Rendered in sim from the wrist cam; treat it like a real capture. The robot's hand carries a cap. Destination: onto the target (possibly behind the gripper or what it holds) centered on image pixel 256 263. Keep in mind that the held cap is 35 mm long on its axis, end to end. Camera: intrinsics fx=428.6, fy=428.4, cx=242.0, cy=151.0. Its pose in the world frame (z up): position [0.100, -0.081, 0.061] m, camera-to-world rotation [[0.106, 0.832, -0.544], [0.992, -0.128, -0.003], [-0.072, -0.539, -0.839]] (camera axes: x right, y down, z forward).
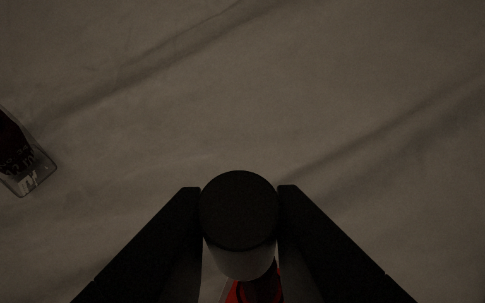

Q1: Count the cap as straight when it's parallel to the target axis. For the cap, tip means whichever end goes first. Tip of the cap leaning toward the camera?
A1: No
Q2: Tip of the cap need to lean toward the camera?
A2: Yes
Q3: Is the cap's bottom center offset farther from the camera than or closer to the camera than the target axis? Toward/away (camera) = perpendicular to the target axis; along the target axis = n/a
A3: closer
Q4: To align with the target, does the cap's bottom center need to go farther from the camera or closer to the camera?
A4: farther
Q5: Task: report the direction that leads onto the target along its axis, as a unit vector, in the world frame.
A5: [0.00, 0.00, -1.00]
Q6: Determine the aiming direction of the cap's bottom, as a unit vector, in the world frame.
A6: [-0.12, -0.03, -0.99]
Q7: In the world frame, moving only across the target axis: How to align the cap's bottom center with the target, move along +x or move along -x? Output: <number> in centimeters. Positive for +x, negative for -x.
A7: -0.21
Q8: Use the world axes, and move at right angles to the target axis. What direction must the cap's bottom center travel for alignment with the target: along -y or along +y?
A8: +y
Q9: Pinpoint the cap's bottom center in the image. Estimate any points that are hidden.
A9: (243, 249)
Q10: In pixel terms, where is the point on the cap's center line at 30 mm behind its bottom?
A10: (239, 215)
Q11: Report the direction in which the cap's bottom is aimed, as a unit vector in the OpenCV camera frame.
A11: [0.03, 0.44, 0.90]
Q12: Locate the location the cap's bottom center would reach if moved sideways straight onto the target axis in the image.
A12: (253, 240)
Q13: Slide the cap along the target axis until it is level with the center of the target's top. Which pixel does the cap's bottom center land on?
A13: (248, 271)
